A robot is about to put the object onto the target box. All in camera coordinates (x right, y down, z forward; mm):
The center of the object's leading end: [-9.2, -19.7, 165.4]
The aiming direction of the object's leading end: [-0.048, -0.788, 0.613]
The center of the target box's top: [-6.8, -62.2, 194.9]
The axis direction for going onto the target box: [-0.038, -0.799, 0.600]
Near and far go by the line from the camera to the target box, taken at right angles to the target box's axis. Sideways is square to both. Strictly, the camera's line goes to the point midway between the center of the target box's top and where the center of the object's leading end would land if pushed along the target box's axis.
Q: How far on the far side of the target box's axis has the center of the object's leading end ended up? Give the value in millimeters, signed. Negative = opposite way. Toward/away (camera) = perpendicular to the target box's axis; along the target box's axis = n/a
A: 2.0

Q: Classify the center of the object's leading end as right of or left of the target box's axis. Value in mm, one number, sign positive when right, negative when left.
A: -4.3

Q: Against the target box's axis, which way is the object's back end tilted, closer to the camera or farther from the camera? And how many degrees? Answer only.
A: closer, 1°

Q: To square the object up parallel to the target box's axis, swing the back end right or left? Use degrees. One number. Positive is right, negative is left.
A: -1
